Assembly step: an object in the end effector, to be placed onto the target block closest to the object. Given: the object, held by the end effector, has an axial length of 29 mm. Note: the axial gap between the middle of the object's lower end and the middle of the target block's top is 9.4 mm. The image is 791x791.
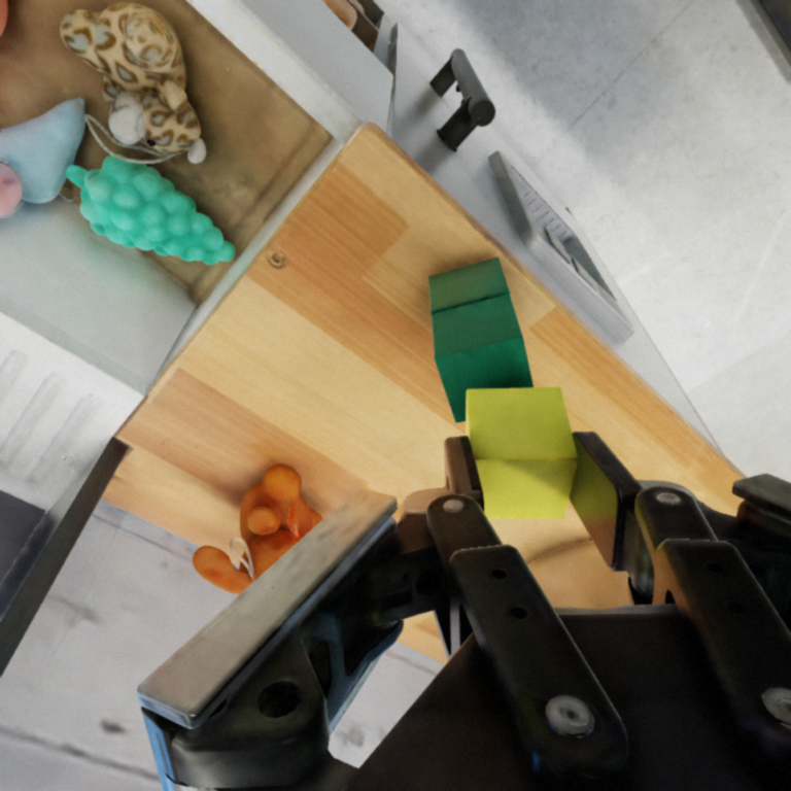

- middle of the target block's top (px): (487, 383)
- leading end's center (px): (510, 419)
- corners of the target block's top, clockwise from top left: (433, 359), (523, 336), (538, 405), (455, 424)
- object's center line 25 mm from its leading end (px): (518, 479)
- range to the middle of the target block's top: 19.2 cm
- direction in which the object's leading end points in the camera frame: [0.04, -0.69, 0.73]
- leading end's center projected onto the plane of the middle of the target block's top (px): (506, 401)
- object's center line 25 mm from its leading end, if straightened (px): (522, 474)
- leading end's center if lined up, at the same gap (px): (490, 400)
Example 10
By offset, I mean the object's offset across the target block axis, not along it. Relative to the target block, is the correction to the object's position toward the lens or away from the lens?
Toward the lens
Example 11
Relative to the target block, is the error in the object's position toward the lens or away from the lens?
Away from the lens
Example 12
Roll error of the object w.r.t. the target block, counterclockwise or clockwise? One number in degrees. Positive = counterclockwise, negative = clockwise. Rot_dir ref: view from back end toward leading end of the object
-14
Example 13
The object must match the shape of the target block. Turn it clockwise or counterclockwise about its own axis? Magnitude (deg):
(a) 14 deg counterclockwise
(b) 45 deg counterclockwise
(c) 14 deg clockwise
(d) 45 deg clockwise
a
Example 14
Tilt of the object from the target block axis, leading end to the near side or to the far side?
near side
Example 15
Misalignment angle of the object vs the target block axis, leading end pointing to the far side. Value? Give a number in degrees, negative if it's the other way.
-4
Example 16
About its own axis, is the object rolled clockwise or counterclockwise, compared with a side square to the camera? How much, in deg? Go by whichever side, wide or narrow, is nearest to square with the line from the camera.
clockwise, 10 deg
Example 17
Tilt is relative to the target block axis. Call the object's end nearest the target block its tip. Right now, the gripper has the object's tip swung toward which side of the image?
Right
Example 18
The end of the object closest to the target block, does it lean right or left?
It leans right.
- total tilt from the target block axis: 5 deg
